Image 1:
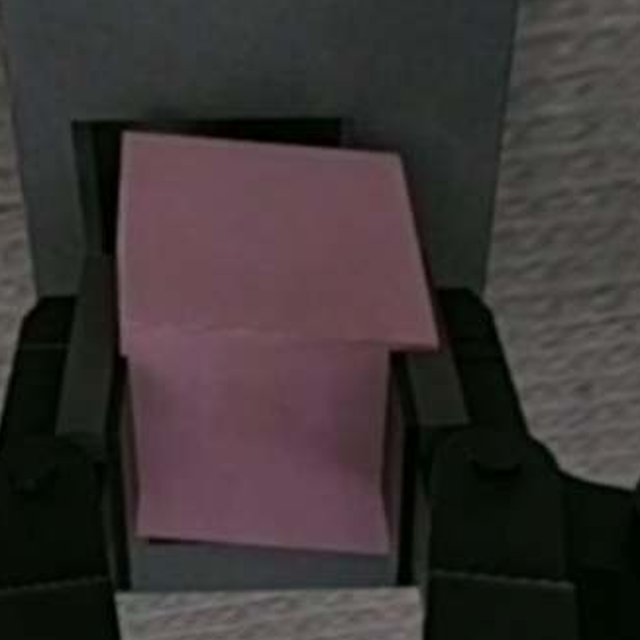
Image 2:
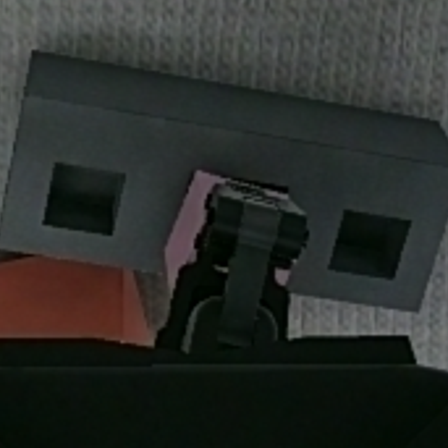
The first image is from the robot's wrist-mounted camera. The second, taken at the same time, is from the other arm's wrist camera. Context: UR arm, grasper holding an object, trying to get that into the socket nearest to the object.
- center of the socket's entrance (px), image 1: (217, 228)
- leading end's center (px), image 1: (249, 250)
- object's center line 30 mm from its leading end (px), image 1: (255, 415)
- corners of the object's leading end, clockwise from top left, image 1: (124, 131), (403, 150), (361, 356), (110, 340)
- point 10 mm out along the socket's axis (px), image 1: (217, 276)
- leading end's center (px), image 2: (226, 223)
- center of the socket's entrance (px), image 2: (228, 222)
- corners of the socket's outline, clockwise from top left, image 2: (190, 170), (289, 187), (266, 273), (169, 257)
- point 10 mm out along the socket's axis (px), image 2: (231, 237)
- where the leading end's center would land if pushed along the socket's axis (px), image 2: (224, 211)
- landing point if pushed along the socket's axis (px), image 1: (248, 212)

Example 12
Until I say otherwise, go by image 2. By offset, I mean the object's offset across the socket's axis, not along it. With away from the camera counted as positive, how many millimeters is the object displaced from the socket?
-5 mm

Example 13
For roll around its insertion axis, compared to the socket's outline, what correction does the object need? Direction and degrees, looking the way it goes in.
Counterclockwise 7°

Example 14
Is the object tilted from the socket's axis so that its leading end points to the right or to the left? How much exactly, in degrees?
right, 1°

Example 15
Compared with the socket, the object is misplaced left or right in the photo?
Left

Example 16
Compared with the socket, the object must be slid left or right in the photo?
Right

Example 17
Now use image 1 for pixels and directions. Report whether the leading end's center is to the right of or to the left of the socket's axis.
right
